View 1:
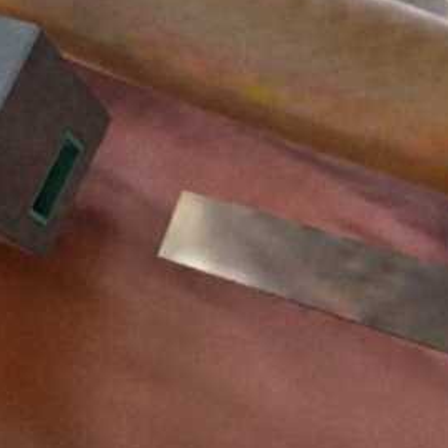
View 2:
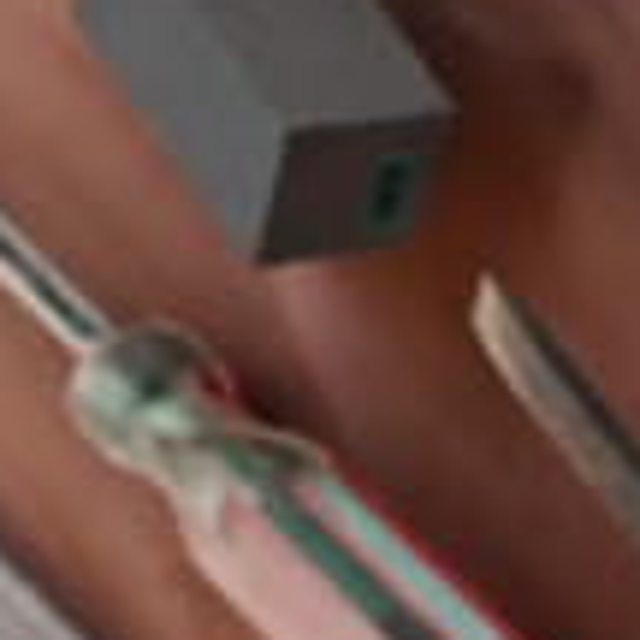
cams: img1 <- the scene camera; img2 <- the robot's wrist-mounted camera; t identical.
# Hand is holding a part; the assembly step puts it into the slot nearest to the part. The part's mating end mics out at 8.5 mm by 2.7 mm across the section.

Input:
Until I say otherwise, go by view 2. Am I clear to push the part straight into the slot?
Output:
Not yet. Roll the part 4 deg clockwise, as seen from its tail end. Shift the part 1.7 mm left and 1.7 mm to the near side. Then guide it straight in.
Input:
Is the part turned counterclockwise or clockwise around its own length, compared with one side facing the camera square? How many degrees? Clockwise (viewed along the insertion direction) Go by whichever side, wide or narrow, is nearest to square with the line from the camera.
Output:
Hard to tell from this view: probably between 56 deg clockwise and 26 deg clockwise. A closer look or another angle would help.
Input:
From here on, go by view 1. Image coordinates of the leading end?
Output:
[170, 223]
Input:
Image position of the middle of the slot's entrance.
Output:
[56, 178]
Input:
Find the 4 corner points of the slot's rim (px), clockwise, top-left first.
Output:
[66, 136], [80, 150], [47, 219], [31, 208]
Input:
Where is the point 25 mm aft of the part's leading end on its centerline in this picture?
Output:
[373, 287]
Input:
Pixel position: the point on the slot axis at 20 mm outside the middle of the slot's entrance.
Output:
[199, 224]
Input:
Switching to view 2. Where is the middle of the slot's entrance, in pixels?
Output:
[386, 194]
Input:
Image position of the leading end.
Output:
[480, 296]
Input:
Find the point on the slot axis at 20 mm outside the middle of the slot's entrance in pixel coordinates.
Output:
[484, 328]
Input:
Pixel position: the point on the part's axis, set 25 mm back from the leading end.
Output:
[610, 462]
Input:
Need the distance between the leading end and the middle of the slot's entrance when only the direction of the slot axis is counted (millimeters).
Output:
15.6 mm
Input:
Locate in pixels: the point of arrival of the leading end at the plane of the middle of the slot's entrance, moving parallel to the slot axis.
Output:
[405, 193]
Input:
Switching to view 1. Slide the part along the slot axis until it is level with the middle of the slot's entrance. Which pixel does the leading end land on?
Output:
[64, 188]
